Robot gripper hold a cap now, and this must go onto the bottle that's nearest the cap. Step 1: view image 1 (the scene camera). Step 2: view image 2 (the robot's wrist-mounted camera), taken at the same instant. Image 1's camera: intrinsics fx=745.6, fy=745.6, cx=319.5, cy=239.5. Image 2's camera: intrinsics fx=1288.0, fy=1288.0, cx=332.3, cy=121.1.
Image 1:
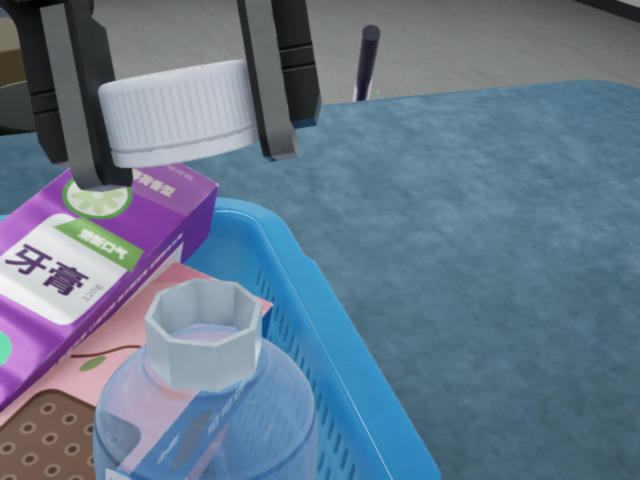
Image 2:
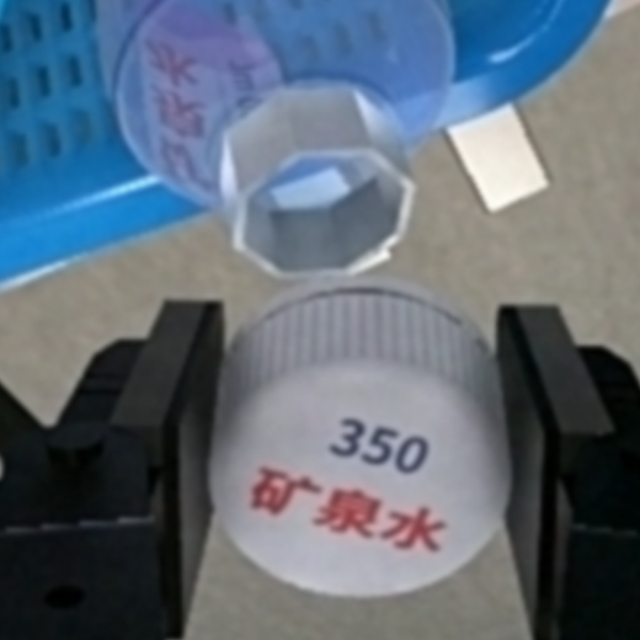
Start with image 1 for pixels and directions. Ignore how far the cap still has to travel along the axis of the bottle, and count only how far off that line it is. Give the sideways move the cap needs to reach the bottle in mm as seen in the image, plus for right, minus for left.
+2.4 mm
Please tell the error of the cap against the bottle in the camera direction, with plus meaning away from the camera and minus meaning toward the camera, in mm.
+8.8 mm
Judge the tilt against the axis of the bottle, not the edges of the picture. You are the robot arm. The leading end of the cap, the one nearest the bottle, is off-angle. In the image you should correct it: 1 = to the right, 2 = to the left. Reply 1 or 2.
2
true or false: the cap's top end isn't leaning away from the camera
false
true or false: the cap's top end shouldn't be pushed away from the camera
true
